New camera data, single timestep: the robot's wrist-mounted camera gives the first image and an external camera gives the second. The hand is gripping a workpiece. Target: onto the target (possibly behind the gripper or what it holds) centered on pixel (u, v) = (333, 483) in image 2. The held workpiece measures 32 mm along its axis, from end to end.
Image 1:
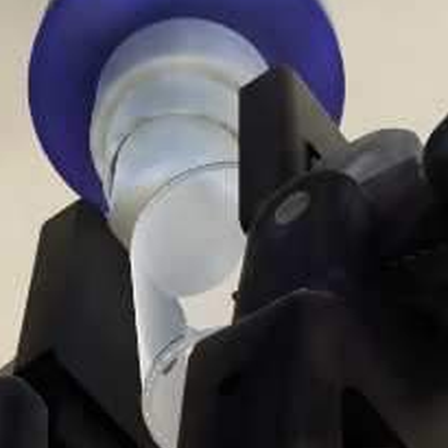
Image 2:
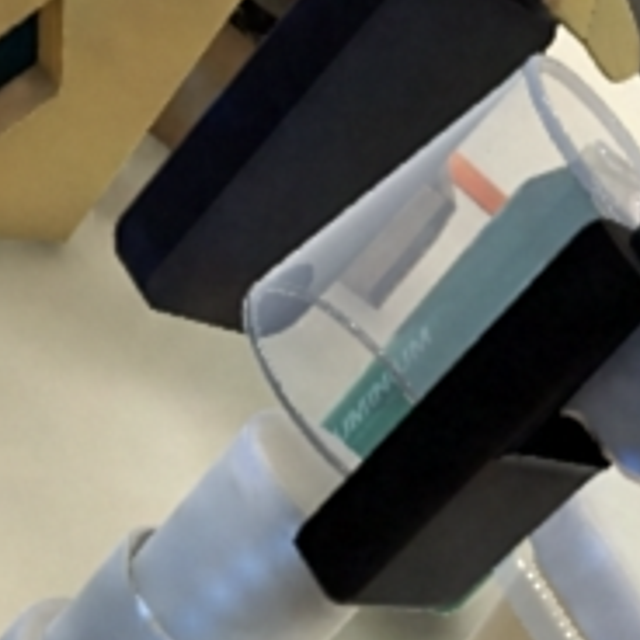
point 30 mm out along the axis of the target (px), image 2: (561, 226)
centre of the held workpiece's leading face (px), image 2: (353, 408)
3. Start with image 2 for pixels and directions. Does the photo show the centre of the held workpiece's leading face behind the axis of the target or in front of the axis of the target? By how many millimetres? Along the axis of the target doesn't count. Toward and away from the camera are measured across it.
6.8 mm behind
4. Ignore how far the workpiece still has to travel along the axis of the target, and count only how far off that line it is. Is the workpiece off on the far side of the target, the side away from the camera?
Yes
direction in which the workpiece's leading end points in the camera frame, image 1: [0.03, -0.41, 0.91]
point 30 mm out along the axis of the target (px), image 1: (168, 361)
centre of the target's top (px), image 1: (176, 237)
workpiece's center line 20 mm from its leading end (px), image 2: (511, 251)
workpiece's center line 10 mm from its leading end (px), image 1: (234, 296)
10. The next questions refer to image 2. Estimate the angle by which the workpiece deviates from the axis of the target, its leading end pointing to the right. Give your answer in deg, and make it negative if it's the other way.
-4
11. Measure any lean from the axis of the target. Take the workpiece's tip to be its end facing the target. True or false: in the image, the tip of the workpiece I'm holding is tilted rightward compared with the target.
False
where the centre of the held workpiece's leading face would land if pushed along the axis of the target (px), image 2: (329, 435)
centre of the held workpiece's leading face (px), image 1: (235, 253)
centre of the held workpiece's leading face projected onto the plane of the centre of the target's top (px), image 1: (235, 240)
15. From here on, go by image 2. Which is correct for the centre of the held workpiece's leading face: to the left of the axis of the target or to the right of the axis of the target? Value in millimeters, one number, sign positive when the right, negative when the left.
-2.9
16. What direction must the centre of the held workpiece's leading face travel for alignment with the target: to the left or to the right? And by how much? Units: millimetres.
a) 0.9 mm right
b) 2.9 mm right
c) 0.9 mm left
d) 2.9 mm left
b
